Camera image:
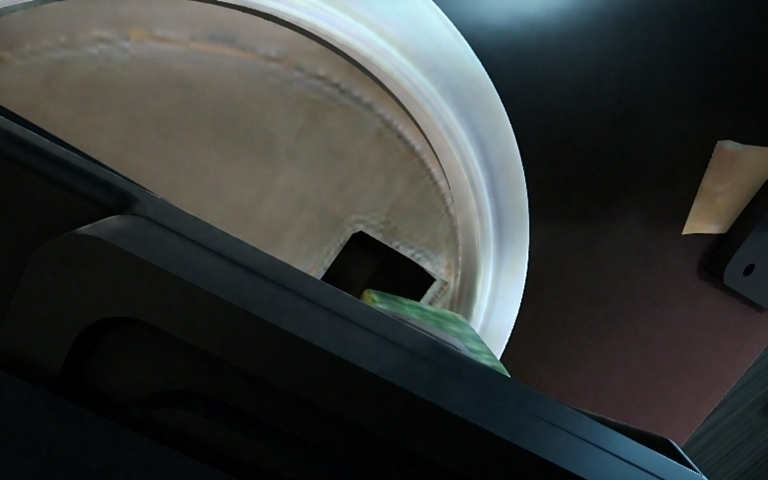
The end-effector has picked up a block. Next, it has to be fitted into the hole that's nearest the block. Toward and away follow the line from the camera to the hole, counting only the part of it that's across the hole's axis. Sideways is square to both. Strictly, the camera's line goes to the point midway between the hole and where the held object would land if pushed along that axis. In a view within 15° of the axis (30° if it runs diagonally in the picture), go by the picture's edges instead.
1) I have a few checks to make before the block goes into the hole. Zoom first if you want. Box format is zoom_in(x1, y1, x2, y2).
zoom_in(220, 110, 580, 470)
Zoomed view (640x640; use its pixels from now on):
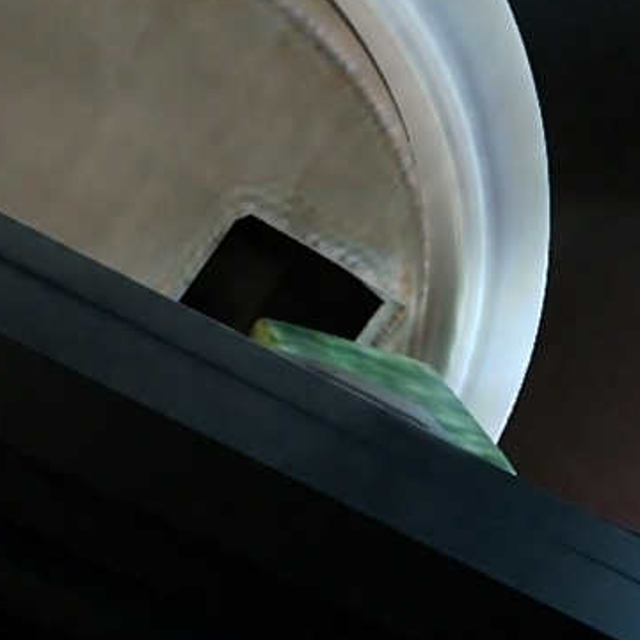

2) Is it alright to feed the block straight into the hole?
Not yet. Tilt the block's tail end 3° right and 8° to the far side, pivoting on its leading end. Twist it 13° clockwise, as seen from its tail end. Shift the block 0.86 cm to the near side. Then guide it straight in.
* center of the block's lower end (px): (307, 424)
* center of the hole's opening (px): (260, 357)
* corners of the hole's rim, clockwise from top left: (242, 208), (411, 304), (275, 482), (95, 414)
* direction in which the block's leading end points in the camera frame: [-0.25, -0.35, 0.90]
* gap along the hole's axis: 0.85 cm
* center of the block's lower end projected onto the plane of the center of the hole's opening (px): (286, 391)
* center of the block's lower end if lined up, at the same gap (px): (280, 389)
